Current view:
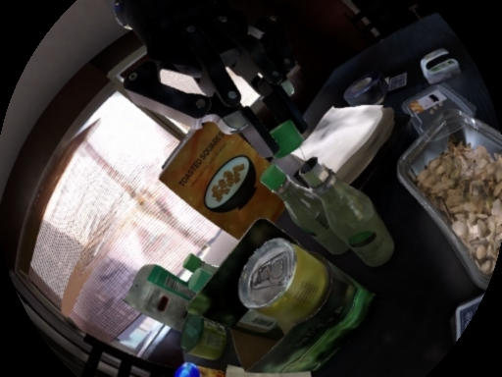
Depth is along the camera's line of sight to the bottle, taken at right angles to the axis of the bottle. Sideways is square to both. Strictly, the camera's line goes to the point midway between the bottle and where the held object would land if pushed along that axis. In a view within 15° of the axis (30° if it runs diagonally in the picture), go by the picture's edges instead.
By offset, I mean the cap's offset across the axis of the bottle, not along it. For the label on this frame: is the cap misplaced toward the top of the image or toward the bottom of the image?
Bottom

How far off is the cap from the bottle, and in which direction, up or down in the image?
1.5 mm down

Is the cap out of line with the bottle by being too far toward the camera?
Yes

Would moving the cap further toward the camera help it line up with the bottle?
No

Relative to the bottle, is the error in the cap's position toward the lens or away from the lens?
Toward the lens

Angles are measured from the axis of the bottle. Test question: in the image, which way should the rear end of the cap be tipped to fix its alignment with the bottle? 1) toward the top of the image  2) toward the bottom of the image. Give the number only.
2

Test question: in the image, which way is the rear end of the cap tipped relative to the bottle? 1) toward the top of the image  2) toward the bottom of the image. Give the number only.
1
